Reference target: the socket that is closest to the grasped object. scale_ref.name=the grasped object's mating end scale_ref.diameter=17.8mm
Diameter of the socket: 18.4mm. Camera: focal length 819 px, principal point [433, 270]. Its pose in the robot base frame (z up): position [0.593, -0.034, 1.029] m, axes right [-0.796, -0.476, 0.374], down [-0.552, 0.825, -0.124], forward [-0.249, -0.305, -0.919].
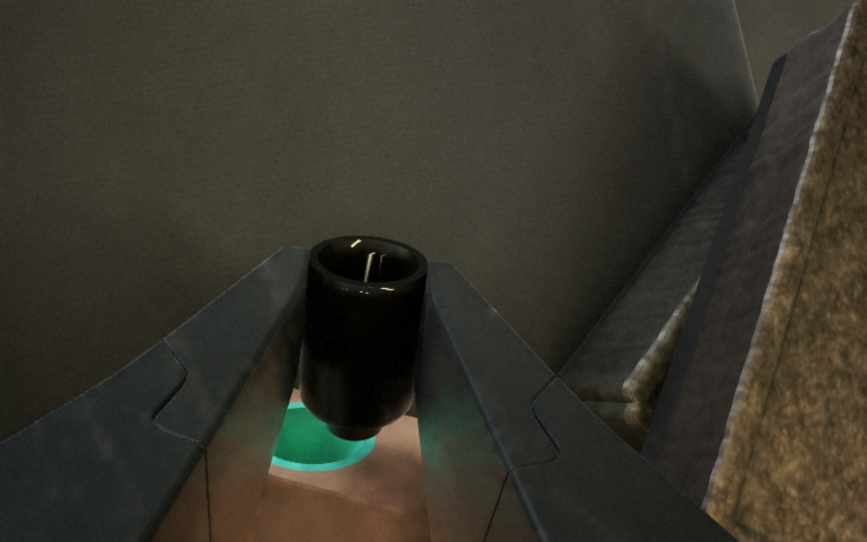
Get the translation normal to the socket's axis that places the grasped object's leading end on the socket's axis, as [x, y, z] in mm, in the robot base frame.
[6.0, -1.0, -8.1]
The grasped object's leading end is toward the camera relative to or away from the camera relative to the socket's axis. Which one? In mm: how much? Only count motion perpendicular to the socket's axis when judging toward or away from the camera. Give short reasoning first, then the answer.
Leading end at [353, 424], socket at [310, 434]
Gap along the axis ≈ 6.7 mm
Pushed straight in, it lands at [349, 460]
Its miss has a component of 23.8 px toward the camera
Scale that way ≈ 3.21 px/mm
Offset = 23.8 / 3.21 = 7.4 mm
Answer: Toward, 7.4 mm
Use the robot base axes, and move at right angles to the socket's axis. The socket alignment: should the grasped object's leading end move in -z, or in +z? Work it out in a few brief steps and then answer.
Move right ≈ -6.9 mm, along [-0.87, -0.43, 0.26]
Move away from the camera ≈ 7.4 mm, along [0.00, -0.53, -0.85]
z: -6.9 × 0.26 + 7.4 × -0.85 = -8.1 mm
Answer: -z
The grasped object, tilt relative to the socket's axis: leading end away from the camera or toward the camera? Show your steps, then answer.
If it were straight, the grasped object would be seen about 60° from end-on
It's seen about 54° from end-on
Its rear end leans 60 - 54 = 6° toward the camera, so its leading end points away from the camera
Answer: Away
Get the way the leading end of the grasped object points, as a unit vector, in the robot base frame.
[-0.51, 0.67, -0.55]
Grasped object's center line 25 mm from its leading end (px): [366, 286]
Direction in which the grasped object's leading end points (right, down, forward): [-0.12, 0.90, 0.42]
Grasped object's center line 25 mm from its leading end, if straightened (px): [368, 279]
